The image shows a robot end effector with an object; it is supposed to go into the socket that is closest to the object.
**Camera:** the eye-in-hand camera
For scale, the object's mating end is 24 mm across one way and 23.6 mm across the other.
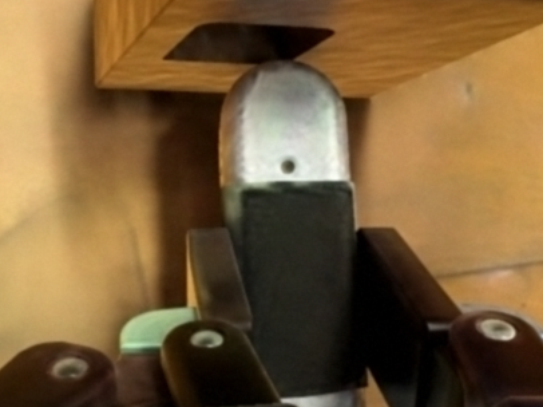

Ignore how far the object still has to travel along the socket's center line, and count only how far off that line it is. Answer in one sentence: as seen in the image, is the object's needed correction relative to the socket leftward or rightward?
Its needed correction is leftward.
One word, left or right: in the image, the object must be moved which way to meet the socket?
left
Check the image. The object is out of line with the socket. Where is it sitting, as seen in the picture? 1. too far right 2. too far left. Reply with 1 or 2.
1
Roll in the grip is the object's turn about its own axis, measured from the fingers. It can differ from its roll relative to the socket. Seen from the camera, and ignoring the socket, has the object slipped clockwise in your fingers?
No
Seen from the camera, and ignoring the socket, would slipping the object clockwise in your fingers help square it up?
Yes
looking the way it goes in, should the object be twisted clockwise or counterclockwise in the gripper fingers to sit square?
clockwise
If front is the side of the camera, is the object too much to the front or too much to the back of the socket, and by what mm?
Too much to the back, 16.2 mm.
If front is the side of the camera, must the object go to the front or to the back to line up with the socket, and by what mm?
To the front, 16.2 mm.
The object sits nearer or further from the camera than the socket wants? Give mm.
Further, 16.2 mm.
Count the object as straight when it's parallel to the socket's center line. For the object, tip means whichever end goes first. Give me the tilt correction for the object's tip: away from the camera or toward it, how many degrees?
Toward the camera, 5°
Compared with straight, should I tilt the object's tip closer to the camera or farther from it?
Closer to the camera.
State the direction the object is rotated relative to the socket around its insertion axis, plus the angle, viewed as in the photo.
counterclockwise, 18°
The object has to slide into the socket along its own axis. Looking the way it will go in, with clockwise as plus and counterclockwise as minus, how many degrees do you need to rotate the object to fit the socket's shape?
+18°
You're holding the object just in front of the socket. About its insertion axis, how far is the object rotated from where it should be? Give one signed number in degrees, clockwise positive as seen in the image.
-18°
